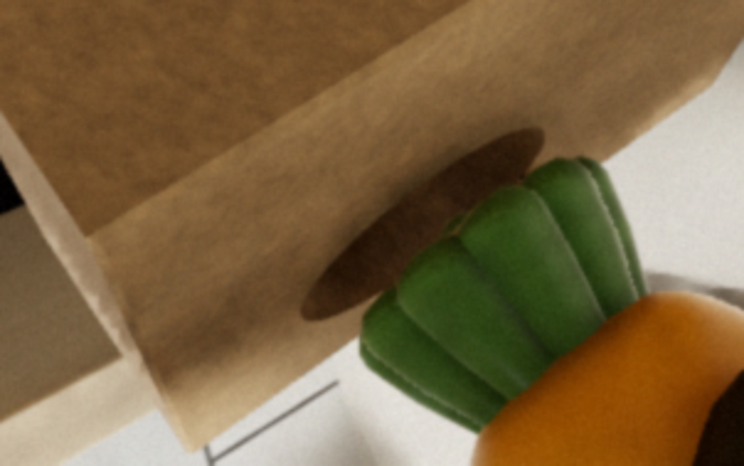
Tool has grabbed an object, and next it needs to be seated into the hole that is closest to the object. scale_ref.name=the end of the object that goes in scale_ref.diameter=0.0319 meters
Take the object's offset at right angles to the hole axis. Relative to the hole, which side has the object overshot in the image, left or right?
Right

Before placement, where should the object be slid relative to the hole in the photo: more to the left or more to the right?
It should be slid more to the left.

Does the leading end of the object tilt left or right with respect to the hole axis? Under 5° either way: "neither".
neither
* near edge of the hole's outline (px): (403, 197)
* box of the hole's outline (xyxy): [300, 127, 544, 320]
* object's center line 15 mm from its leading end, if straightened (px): (541, 338)
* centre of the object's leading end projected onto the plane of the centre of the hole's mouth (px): (435, 202)
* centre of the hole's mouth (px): (426, 225)
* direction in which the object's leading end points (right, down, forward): [-0.62, -0.74, 0.26]
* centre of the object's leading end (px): (451, 222)

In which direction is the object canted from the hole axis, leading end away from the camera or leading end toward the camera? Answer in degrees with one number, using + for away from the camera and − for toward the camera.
-1
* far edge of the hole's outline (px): (445, 248)

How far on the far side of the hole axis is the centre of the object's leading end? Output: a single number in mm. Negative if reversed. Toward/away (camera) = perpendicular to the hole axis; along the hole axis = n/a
-6
